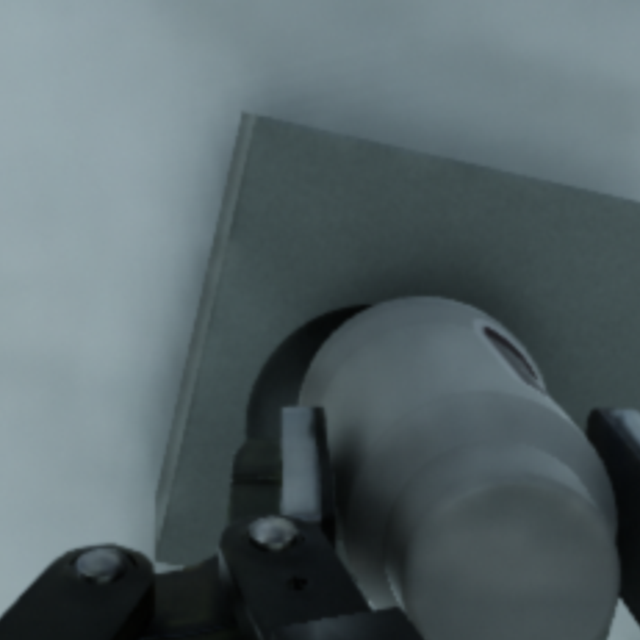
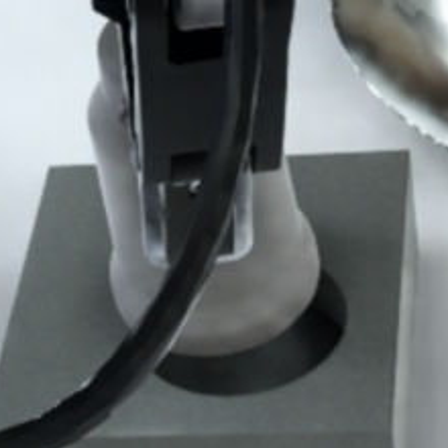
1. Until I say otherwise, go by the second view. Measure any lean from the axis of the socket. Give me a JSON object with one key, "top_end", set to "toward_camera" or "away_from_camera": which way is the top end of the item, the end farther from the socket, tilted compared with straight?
{"top_end": "toward_camera"}
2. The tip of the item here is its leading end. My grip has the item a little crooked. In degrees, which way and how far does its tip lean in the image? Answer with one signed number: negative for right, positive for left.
-2°
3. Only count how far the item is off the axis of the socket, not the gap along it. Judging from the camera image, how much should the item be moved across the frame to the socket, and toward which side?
3 mm toward the right
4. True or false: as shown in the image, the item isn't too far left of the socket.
False
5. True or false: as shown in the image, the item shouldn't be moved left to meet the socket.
True
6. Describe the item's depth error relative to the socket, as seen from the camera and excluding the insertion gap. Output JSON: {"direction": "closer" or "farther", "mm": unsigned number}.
{"direction": "farther", "mm": 9}
